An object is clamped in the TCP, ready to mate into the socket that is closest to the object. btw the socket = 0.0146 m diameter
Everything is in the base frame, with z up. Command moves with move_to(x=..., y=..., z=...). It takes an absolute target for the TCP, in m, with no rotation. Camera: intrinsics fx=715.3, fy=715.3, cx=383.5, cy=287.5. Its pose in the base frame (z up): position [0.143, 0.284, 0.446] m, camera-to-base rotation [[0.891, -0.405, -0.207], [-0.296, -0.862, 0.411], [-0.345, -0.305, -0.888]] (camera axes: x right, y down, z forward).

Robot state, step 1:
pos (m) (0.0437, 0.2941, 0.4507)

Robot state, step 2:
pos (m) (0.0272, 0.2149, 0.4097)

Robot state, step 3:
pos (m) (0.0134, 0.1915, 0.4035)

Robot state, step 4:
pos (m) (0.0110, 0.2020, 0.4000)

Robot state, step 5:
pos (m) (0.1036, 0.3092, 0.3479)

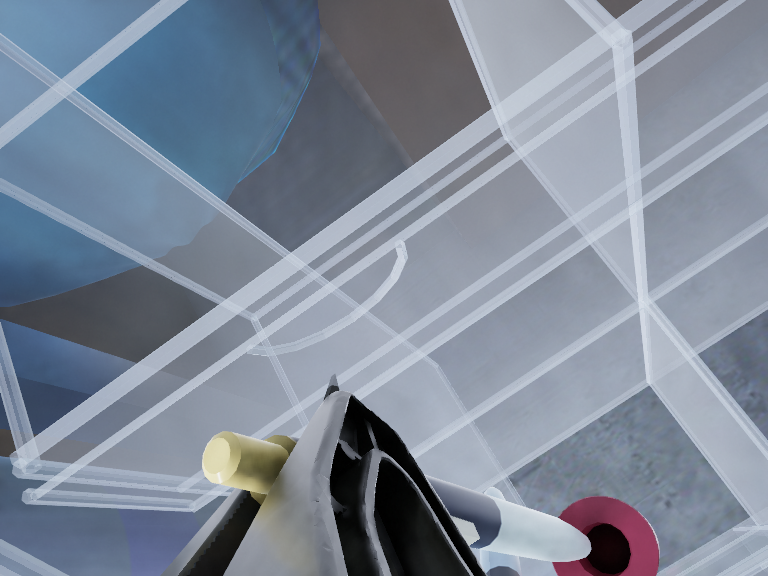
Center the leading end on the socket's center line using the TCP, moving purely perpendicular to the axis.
move_to(x=0.1074, y=0.3073, z=0.3479)
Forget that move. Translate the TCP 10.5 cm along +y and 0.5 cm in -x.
move_to(x=0.0986, y=0.4142, z=0.3479)
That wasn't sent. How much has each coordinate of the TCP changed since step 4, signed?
(0.0926, 0.1072, -0.0521)
